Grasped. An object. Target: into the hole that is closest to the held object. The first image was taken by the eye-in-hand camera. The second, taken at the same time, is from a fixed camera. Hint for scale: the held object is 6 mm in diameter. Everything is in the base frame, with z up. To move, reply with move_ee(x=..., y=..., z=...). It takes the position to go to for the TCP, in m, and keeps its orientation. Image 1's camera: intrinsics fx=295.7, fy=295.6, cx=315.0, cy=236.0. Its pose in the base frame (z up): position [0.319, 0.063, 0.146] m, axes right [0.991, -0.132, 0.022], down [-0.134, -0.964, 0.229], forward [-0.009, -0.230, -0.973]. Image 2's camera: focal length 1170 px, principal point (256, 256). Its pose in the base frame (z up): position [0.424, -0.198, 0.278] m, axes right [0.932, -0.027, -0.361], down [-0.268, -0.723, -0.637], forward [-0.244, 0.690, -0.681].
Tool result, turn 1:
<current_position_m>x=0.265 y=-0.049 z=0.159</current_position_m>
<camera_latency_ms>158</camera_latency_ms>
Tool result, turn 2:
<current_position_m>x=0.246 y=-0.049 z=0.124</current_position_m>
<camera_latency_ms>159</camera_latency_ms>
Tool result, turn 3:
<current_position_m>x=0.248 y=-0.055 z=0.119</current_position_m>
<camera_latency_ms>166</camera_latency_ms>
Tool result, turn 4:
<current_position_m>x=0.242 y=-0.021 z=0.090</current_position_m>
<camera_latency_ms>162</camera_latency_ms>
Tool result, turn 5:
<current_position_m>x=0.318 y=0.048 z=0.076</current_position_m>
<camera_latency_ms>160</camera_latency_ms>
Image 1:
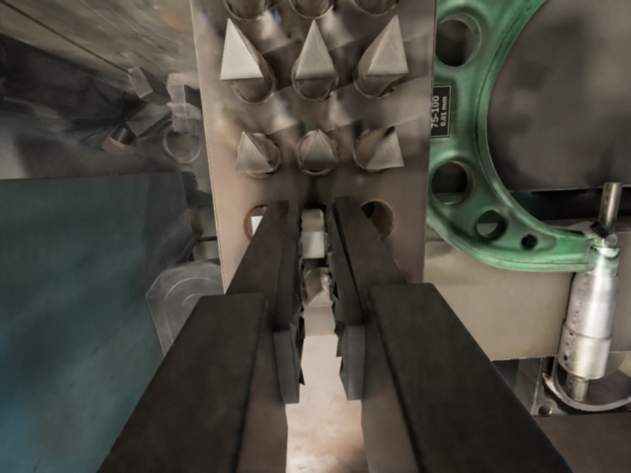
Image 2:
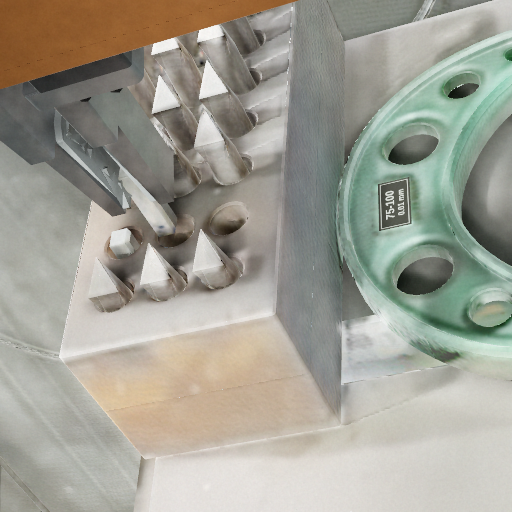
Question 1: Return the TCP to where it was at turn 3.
move_ee(x=0.248, y=-0.055, z=0.119)
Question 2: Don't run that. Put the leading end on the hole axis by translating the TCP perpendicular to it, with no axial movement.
move_ee(x=0.320, y=0.046, z=0.076)
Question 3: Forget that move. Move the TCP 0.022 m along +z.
move_ee(x=0.318, y=0.048, z=0.098)
